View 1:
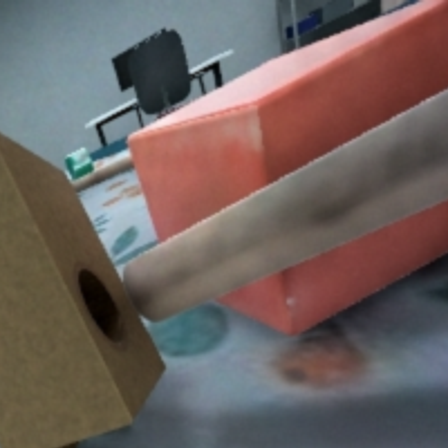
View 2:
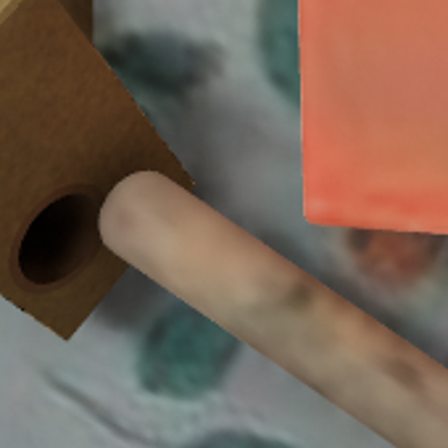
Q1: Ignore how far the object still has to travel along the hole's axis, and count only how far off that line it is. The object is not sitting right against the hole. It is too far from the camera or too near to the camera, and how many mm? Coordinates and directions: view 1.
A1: Too far from the camera, by 12 mm.
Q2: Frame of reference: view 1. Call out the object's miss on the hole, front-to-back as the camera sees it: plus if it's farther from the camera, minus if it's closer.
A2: +12 mm
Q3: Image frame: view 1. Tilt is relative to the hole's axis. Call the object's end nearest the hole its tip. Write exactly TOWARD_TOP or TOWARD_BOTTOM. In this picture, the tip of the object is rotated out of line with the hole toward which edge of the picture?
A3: TOWARD_TOP
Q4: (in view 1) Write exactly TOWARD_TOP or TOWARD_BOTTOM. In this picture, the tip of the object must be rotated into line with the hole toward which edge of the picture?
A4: TOWARD_BOTTOM
